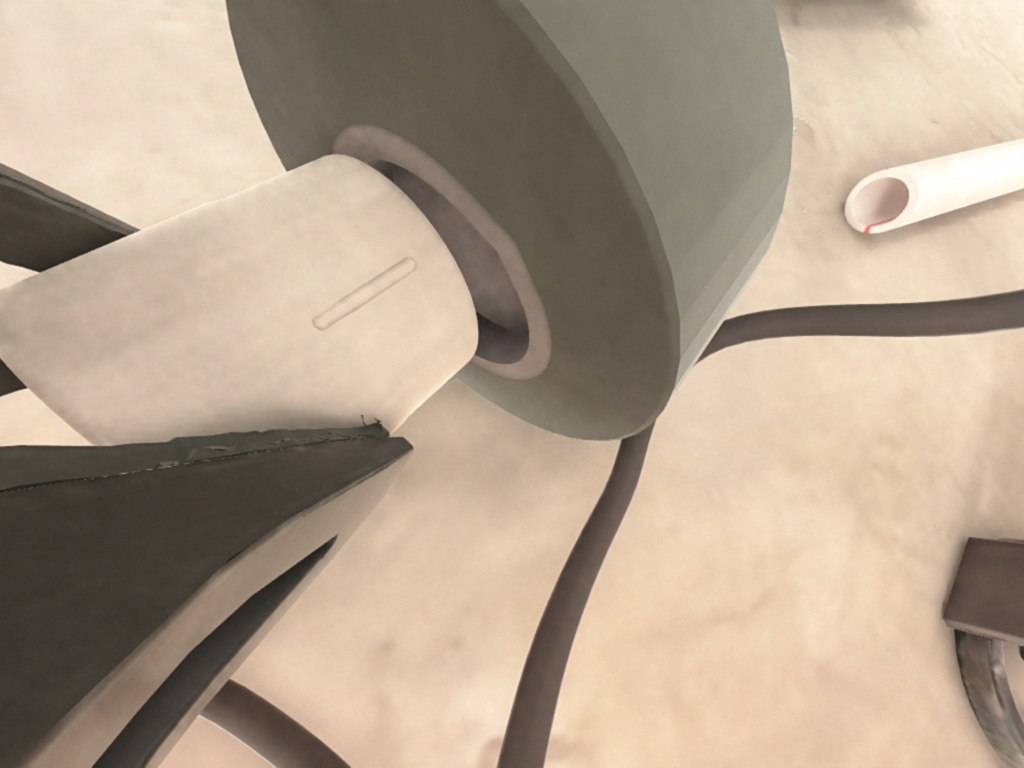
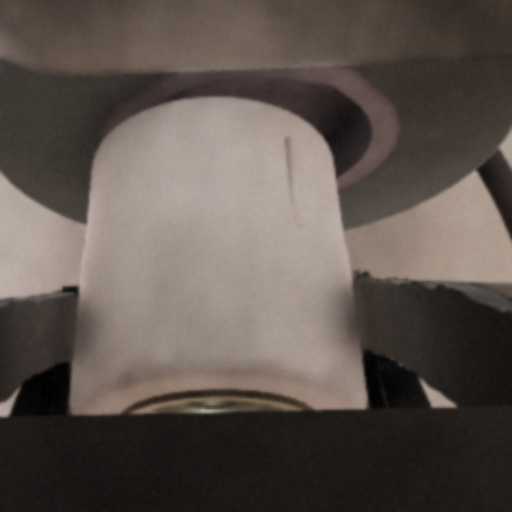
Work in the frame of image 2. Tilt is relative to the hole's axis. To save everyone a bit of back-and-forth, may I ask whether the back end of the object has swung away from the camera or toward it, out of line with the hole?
Toward
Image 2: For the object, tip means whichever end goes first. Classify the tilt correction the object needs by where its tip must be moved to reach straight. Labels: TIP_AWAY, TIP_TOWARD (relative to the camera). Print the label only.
TIP_TOWARD
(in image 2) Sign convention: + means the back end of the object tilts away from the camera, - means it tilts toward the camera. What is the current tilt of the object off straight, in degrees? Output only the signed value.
-7.2
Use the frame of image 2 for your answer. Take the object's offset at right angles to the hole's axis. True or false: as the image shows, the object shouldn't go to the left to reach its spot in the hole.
True
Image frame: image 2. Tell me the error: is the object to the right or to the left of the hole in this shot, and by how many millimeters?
To the left, 6.2 millimeters
